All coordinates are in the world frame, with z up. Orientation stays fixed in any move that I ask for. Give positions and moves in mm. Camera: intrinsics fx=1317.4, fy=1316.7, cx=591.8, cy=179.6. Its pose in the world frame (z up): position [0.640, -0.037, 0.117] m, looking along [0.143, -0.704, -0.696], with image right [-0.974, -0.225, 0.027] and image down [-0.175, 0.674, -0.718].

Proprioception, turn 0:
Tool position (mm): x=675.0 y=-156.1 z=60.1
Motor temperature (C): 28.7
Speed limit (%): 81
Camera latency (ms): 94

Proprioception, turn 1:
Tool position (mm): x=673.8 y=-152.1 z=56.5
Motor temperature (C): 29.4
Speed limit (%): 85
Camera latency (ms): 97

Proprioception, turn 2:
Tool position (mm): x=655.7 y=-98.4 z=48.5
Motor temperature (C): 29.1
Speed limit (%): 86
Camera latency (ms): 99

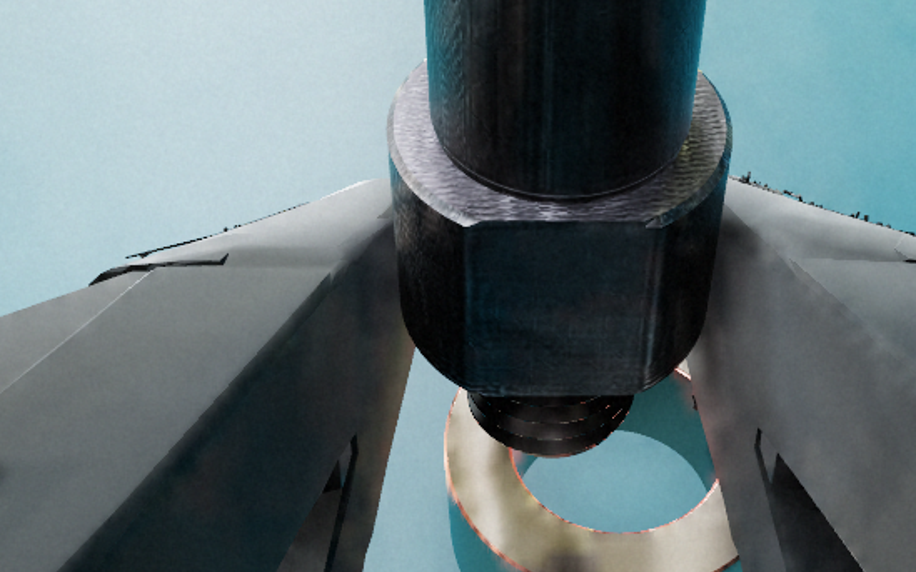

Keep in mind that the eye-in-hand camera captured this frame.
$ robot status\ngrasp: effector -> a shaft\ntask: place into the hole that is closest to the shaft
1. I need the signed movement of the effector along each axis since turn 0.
x=-19.3 y=57.7 z=-11.6
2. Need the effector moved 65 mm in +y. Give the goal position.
x=655.7 y=-33.4 z=48.5
